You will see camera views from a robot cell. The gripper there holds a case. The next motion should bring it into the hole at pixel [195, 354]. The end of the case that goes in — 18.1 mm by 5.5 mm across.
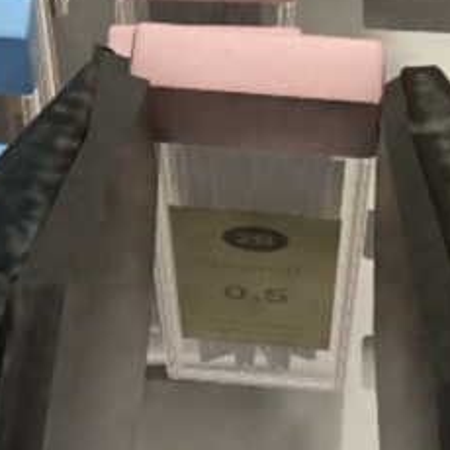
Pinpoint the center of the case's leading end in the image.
[257, 360]

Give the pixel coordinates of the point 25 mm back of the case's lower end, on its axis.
[257, 281]

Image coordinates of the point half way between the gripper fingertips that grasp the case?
[259, 48]

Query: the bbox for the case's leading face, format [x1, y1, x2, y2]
[167, 326, 347, 396]

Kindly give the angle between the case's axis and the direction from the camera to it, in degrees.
16

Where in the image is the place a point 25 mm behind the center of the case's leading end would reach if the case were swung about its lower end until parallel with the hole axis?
[264, 261]

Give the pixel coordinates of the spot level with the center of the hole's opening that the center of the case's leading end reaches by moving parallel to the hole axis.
[257, 371]

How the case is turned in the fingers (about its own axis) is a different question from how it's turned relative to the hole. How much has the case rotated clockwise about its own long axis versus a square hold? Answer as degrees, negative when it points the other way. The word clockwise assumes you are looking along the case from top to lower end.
+3

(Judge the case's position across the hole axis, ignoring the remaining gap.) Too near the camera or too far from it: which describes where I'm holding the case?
Too near the camera.

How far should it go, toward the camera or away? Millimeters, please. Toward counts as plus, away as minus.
-2 mm

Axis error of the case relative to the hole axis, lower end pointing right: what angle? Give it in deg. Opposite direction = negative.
+1

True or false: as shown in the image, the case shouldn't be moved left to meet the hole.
False

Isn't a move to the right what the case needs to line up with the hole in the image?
No

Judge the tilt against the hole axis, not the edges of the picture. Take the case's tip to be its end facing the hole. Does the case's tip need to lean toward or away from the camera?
It needs to lean toward the camera.

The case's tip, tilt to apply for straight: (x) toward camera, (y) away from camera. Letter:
x

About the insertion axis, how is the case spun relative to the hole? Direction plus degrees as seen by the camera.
CW 3°
